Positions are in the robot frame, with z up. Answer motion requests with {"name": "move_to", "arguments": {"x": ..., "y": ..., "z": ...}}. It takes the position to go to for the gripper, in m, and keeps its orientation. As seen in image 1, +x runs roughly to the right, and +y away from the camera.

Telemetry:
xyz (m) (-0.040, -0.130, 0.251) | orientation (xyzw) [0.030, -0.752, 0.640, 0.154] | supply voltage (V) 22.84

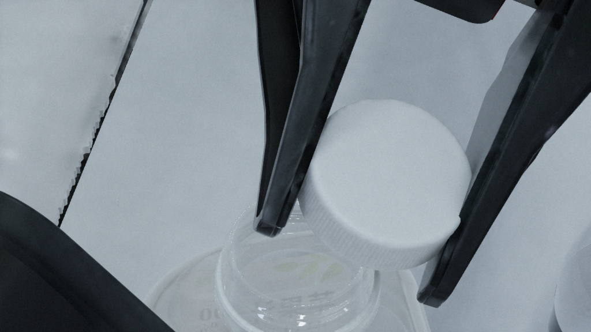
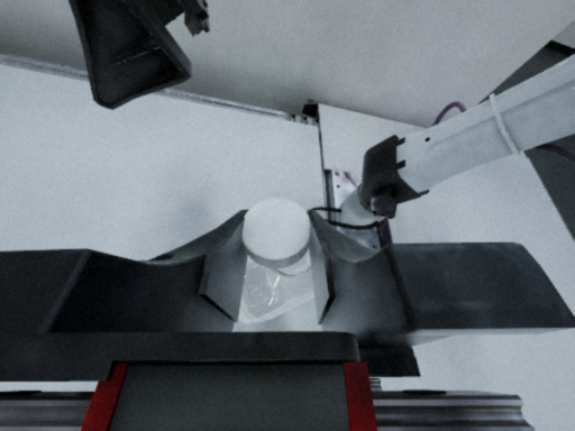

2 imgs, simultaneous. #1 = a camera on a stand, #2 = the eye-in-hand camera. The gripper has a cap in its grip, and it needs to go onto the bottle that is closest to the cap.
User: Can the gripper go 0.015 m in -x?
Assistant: {"name": "move_to", "arguments": {"x": -0.055, "y": -0.130, "z": 0.251}}
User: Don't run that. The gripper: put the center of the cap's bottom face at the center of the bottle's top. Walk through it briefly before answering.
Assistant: Now at (-0.040, -0.130, 0.251)
Move by (-0.018, -0.001, -0.021)
x: -0.040 - 0.018 = -0.058
y: -0.130 - 0.001 = -0.131
z: 0.251 - 0.021 = 0.230
Answer: {"name": "move_to", "arguments": {"x": -0.058, "y": -0.131, "z": 0.230}}
